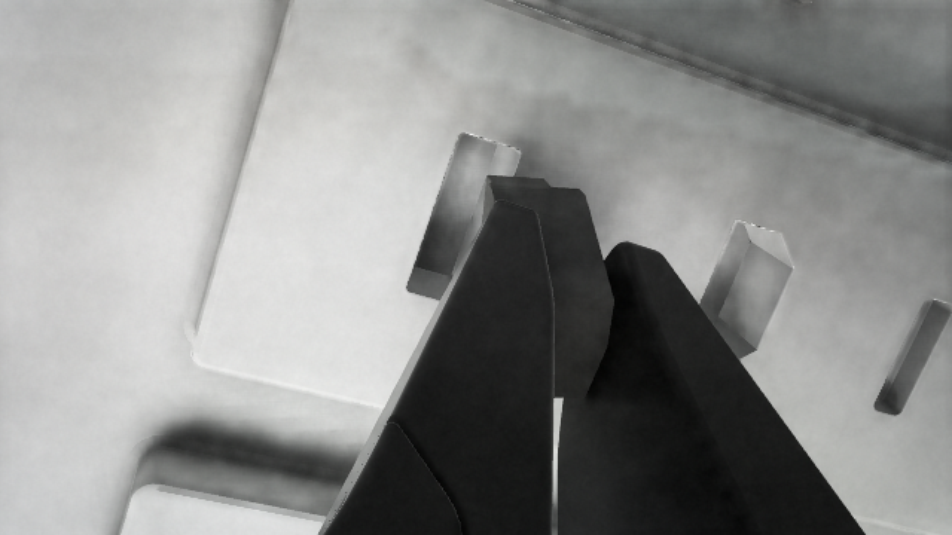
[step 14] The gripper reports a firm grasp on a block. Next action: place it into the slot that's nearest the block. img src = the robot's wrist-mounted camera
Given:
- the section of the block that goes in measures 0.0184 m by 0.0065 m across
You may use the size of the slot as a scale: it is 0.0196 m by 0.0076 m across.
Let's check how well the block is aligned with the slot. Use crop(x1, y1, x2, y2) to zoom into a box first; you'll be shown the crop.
crop(300, 30, 680, 410)
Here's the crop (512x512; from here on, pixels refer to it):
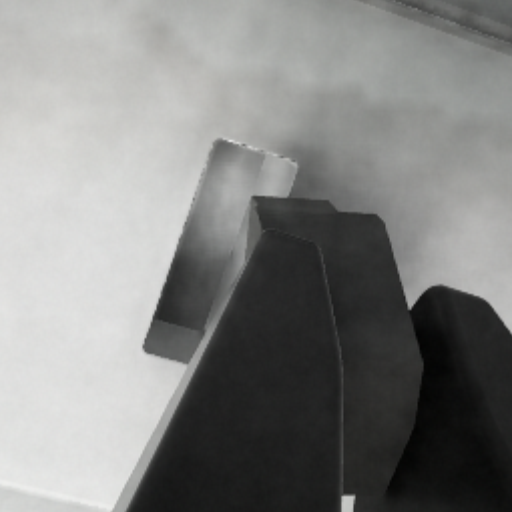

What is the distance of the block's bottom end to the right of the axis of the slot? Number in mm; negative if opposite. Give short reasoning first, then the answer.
Leading end at (278, 304), slot at (219, 258)
Gap along the axis ≈ 3.0 mm
Pushed straight in, it lands at (271, 293)
Its miss has a component of 51.4 px to the right
Scale that way ≈ 11.54 px/mm
Offset = 51.4 / 11.54 = 4.5 mm
Answer: 4.5

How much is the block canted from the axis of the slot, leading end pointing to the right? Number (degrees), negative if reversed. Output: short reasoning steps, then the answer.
Leading end at (278, 304)
20 mm back along its center line: (328, 394)
If it were straight, that would be at (341, 392)
The difference has a component of 12.1 px to the left
At about 13.99 px/mm, that's 12.1 / 13.99 = 0.9 mm
Its back end leans asin(0.9 / 20) = 3° that way, so its leading end points to the right
Answer: 3

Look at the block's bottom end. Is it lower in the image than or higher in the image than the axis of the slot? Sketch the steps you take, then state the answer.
Leading end at (278, 304), slot at (219, 258)
Gap along the axis ≈ 3.0 mm
Pushed straight in, it lands at (271, 293)
Its miss has a component of 38.1 px toward the bottom of the picture
Scale that way ≈ 11.19 px/mm
Offset = 38.1 / 11.19 = 3.4 mm
Answer: lower

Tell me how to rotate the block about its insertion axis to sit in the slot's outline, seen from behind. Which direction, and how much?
Clockwise, 14 degrees

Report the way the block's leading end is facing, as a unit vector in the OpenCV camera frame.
[-0.14, -0.33, 0.93]

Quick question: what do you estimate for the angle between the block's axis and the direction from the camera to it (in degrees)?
21°

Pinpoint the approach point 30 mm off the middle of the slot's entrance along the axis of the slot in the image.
(303, 388)
